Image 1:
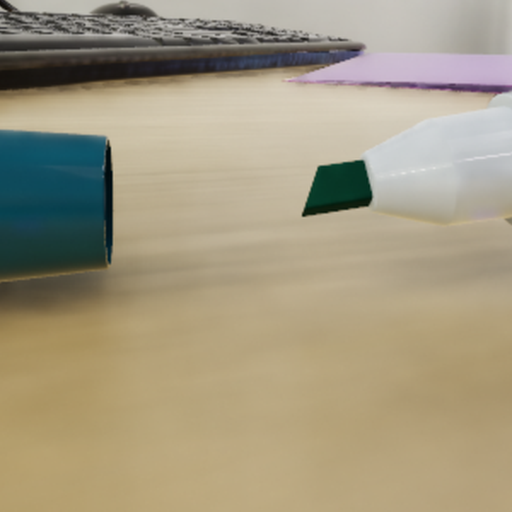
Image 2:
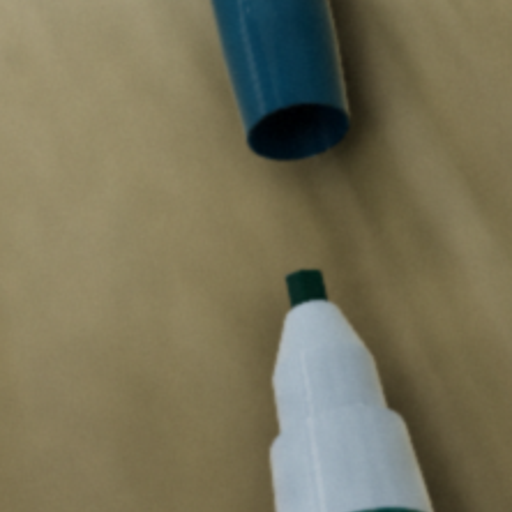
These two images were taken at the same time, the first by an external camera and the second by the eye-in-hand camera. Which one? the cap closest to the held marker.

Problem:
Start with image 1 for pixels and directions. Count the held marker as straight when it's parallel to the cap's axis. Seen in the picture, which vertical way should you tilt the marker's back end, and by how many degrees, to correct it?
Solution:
Down, 7.0°
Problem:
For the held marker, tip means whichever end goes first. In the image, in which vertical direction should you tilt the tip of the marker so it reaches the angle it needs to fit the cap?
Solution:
Up
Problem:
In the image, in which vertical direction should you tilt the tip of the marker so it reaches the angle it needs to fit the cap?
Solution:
Up
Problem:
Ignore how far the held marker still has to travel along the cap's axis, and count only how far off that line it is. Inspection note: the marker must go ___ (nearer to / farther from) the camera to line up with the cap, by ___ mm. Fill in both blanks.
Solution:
Farther from, 3.7 mm
